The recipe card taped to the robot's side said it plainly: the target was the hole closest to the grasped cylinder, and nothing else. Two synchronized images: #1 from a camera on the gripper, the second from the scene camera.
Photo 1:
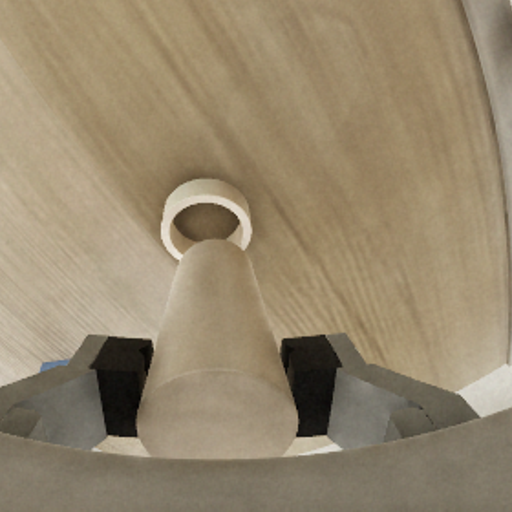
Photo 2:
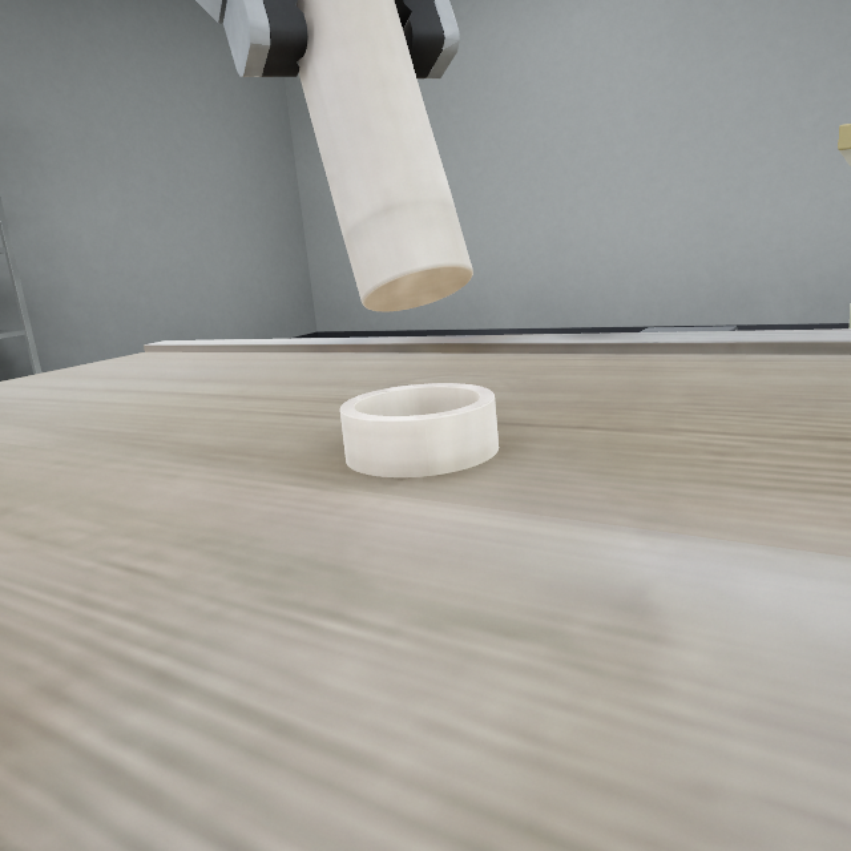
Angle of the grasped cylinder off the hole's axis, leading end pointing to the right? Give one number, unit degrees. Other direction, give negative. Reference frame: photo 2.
10

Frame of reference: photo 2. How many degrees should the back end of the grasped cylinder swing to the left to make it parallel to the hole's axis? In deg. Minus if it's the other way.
-10

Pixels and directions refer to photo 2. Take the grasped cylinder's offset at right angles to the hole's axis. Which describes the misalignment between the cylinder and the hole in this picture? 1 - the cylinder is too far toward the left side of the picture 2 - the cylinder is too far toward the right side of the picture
2

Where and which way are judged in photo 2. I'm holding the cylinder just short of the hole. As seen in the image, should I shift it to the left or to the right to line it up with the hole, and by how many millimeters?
To the left, 3 mm

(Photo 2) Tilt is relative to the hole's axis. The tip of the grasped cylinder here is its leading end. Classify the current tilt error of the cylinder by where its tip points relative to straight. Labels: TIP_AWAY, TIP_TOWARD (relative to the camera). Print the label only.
TIP_TOWARD
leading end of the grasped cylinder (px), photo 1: [214, 274]
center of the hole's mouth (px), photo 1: [205, 233]
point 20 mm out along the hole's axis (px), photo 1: [205, 263]
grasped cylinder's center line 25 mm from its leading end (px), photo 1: [214, 300]
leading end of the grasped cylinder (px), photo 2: [418, 291]
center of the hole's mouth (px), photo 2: [416, 400]
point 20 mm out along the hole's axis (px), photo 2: [409, 323]
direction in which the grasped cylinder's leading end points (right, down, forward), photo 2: [0.27, 0.96, -0.11]
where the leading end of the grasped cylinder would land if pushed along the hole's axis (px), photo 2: [428, 397]
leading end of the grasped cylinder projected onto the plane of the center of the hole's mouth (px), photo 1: [214, 232]

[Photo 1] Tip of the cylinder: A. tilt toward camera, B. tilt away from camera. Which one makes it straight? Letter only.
A

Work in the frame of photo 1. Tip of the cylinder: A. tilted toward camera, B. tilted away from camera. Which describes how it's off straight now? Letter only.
B
